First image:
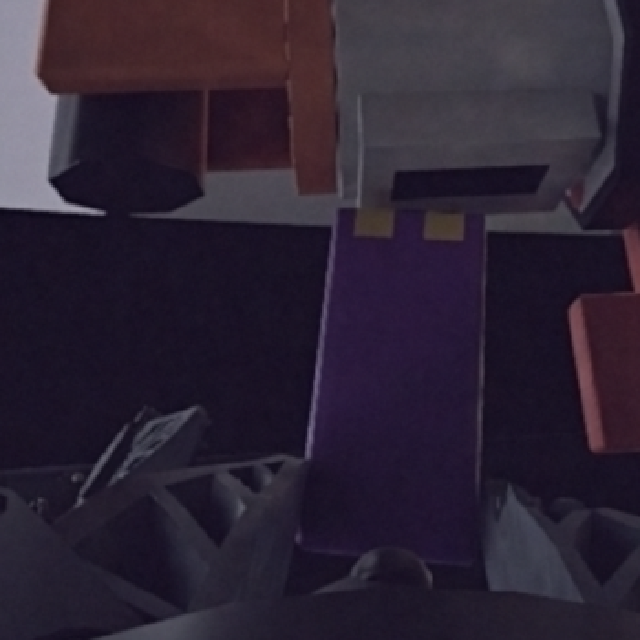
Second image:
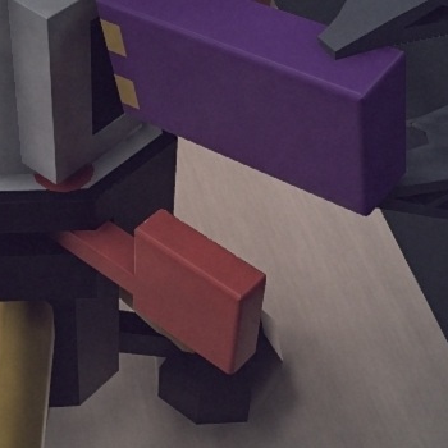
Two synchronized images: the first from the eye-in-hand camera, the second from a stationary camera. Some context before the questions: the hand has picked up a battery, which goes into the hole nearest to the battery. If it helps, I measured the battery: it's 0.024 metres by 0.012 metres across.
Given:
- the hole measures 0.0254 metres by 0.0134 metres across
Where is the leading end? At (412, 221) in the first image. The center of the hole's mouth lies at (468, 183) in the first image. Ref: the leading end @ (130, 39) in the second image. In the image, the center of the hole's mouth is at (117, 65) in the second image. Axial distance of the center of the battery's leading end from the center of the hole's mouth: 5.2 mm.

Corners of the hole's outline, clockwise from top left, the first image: (393, 170), (553, 163), (536, 194), (389, 201)
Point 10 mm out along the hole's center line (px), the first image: (475, 241)
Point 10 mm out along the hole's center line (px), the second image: (160, 90)
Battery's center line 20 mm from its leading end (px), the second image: (226, 76)
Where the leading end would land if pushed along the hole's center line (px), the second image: (106, 26)
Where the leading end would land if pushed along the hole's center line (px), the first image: (410, 191)
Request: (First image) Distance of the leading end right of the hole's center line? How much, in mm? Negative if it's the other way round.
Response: -9.8
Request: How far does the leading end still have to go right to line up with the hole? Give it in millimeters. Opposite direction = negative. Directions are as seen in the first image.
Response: 9.8
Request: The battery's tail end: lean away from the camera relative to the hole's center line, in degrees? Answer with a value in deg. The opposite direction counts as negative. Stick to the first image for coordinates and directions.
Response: -2
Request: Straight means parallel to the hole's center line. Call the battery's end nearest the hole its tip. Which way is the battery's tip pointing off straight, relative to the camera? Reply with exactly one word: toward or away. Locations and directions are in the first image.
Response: away
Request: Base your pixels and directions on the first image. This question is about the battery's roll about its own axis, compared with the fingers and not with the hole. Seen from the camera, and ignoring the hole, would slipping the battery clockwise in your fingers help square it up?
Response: Yes
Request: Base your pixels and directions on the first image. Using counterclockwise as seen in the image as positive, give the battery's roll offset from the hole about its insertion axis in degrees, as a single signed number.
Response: 8
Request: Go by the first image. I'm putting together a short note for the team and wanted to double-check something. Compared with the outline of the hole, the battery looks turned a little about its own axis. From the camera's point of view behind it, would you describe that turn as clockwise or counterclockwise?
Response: Counterclockwise
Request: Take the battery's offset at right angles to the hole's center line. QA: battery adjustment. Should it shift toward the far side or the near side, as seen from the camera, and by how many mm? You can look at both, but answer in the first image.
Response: Near side, 1.2 mm
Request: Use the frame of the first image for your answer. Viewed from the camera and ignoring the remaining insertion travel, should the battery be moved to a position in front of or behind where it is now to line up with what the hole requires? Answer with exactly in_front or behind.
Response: in_front
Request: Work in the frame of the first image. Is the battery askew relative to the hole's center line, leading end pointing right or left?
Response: Right
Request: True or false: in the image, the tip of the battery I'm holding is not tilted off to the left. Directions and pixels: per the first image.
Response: True
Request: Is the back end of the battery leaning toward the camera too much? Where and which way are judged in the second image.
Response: Yes
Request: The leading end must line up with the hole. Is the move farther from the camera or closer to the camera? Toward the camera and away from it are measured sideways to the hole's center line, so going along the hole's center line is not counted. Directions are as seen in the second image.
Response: Farther
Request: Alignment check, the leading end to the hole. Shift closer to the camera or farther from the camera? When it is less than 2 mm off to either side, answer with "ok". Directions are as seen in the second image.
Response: Farther
